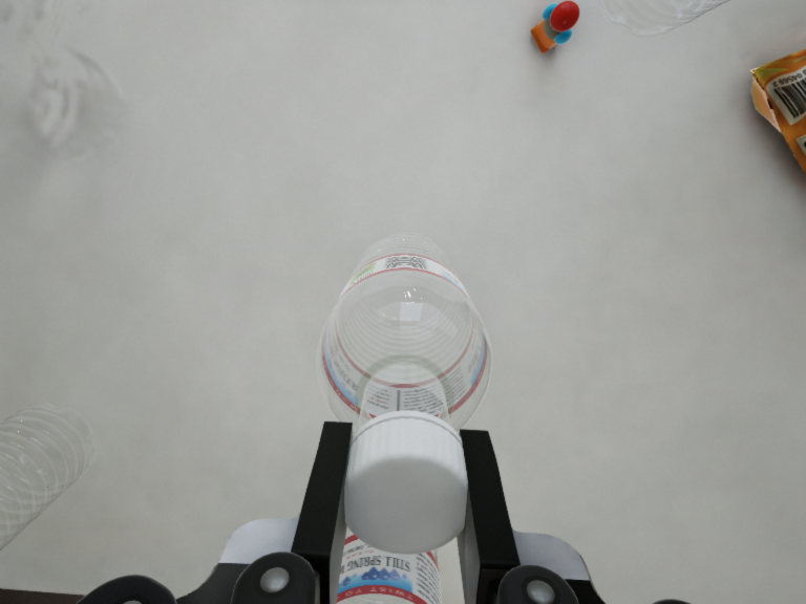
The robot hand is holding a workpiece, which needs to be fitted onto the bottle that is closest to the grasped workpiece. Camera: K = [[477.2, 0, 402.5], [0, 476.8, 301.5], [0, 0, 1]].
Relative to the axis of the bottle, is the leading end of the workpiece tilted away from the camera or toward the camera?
Toward
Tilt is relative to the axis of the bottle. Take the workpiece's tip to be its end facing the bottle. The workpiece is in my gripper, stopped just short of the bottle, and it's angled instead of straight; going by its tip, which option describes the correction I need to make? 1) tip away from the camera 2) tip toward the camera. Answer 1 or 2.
1
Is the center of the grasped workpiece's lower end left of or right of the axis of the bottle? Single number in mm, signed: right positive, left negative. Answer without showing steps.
1
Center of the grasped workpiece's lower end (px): (406, 461)
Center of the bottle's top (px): (404, 402)
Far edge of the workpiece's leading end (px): (406, 508)
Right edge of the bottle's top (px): (454, 402)
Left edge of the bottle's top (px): (353, 401)
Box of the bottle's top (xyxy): [354, 355, 453, 445]
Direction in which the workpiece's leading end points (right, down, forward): [0.01, -0.35, 0.94]
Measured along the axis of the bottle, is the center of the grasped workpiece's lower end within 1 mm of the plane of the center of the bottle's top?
No
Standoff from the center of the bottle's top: 30 mm
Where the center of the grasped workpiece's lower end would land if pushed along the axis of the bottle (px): (406, 402)
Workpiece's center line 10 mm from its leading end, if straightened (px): (406, 488)
